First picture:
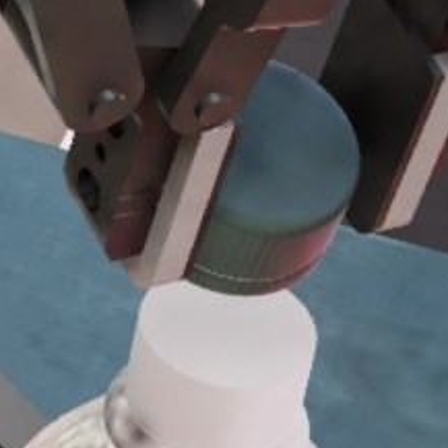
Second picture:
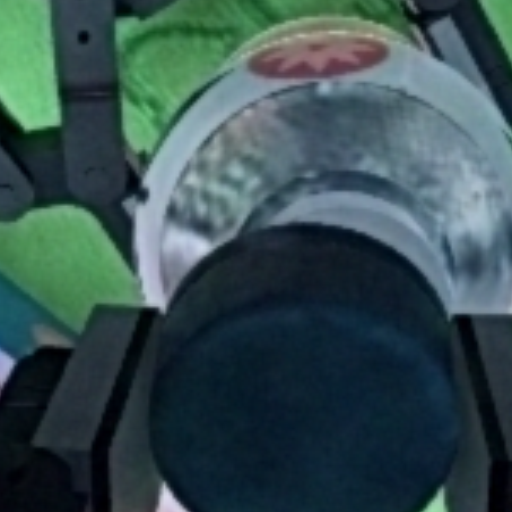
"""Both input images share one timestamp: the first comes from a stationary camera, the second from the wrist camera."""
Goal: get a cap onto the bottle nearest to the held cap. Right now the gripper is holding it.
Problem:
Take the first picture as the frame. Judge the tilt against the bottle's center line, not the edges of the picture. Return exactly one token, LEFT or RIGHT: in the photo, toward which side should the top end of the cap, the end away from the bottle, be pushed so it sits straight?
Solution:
LEFT

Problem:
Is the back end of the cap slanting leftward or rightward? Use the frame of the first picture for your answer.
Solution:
It slants rightward.

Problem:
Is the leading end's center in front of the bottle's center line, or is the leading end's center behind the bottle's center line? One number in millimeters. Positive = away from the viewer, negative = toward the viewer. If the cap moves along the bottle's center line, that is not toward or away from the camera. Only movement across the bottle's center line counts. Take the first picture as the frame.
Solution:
-2

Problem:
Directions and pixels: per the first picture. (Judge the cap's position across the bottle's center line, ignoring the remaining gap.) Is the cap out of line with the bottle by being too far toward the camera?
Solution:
Yes

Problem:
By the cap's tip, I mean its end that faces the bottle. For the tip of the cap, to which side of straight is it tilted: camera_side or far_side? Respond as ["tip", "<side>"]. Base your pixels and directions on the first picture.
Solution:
["tip", "far_side"]

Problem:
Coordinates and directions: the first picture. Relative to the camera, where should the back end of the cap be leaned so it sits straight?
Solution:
Away from the camera

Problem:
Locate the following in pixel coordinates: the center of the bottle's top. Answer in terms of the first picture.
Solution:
[228, 325]

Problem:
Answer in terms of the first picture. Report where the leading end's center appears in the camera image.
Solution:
[226, 205]

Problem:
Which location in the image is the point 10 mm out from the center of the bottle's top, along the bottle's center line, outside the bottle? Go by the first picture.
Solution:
[238, 275]

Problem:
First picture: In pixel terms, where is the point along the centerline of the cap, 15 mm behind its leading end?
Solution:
[256, 149]

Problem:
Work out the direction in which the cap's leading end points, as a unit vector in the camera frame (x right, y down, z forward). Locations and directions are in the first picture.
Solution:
[-0.30, 0.52, 0.80]

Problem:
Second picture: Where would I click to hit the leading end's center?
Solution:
[306, 352]

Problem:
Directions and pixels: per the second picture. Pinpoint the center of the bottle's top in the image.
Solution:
[343, 314]

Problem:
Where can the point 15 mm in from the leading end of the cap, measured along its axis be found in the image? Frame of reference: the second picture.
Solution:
[303, 428]

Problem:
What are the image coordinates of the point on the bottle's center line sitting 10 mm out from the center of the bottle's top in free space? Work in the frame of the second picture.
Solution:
[345, 330]

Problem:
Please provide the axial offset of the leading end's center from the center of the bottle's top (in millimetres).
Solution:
24 mm

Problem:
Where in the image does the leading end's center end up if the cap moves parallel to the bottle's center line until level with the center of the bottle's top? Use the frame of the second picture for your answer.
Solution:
[307, 309]

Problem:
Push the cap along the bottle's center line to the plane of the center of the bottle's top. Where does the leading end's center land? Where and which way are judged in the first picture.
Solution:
[200, 330]
